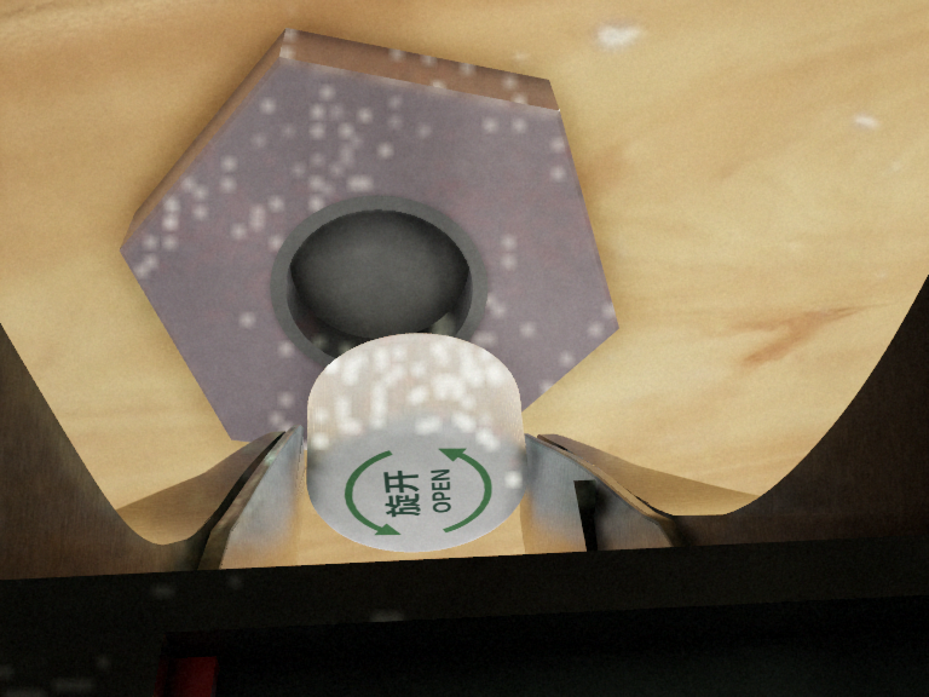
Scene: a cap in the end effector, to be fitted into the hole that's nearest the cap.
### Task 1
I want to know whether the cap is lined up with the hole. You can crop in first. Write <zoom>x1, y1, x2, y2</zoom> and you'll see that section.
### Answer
<zoom>180, 60, 700, 580</zoom>
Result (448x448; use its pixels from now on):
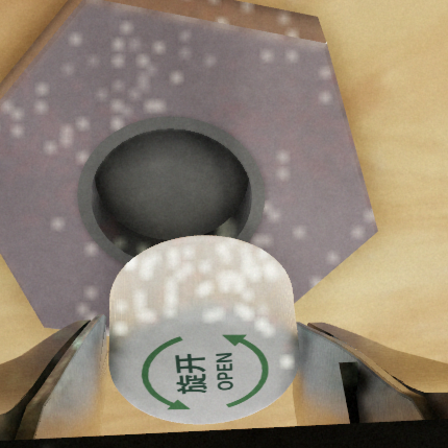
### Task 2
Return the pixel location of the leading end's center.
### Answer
[201, 301]
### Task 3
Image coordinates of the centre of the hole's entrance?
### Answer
[171, 200]
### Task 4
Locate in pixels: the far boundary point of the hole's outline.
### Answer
[173, 265]
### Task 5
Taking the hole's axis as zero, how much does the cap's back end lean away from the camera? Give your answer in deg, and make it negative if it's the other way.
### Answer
9
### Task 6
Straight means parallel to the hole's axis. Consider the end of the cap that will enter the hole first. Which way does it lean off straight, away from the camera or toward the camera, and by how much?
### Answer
Toward the camera, 9°
